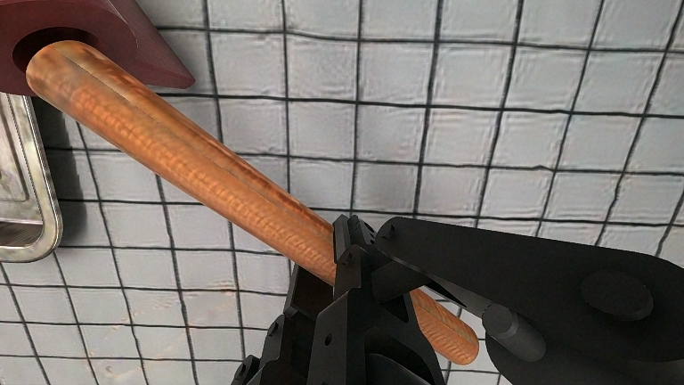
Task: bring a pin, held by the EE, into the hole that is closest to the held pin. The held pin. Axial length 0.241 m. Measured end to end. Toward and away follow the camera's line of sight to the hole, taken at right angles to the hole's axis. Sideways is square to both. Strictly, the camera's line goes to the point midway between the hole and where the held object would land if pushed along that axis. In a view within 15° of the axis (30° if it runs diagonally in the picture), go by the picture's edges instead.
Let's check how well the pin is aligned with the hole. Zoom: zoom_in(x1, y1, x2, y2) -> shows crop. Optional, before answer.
zoom_in(0, 0, 380, 380)
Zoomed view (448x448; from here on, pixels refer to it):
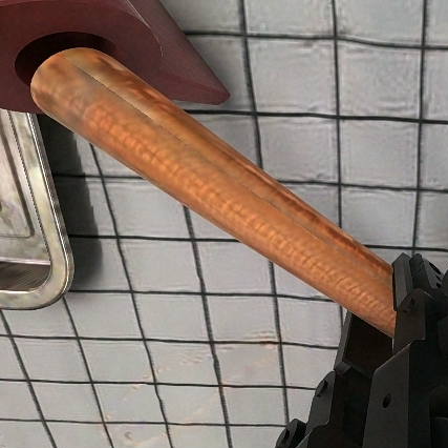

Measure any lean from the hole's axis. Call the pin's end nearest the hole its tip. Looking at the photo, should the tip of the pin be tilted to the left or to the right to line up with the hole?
To the right.

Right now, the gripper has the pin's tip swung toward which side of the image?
Left

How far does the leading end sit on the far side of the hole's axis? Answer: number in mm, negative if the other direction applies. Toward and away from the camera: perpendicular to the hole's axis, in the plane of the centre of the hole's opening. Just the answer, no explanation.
-3.1
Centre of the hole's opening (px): x=74, y=66
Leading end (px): x=74, y=81
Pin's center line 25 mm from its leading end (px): x=159, y=140
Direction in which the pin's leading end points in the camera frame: [-0.74, -0.60, -0.31]
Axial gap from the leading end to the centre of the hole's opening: 6.0 mm
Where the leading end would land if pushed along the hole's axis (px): x=58, y=62
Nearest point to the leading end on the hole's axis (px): x=90, y=84
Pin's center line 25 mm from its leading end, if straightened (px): x=138, y=154
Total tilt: 16.8°
